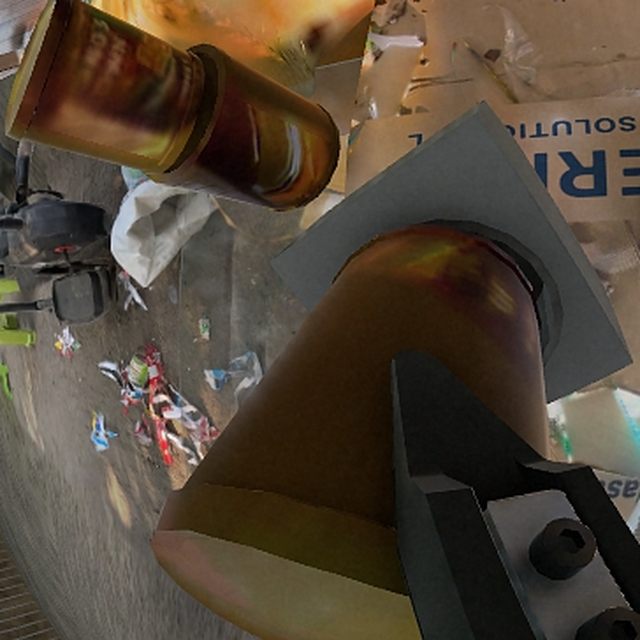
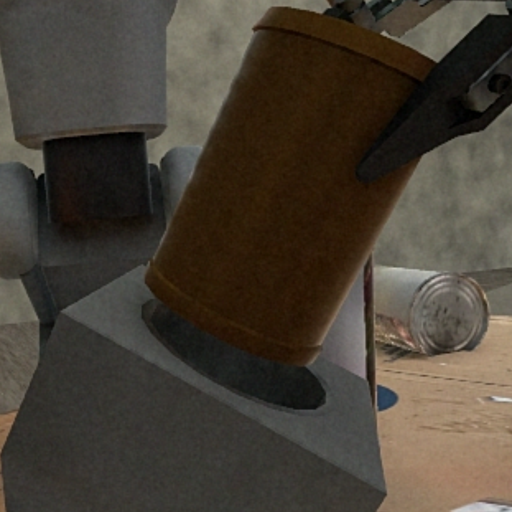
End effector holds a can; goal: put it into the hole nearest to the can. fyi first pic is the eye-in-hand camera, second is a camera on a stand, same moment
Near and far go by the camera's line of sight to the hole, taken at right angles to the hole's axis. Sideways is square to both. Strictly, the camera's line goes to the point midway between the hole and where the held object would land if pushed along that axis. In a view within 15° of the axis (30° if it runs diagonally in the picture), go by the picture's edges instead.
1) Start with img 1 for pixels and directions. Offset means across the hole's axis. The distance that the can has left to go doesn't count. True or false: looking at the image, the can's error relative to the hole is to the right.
False

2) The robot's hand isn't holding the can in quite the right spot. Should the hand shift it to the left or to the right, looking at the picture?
It should shift it to the right.

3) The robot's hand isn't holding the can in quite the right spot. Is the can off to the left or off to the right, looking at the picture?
It's off to the left.

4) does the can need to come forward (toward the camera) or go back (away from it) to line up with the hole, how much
back, 6.0 mm
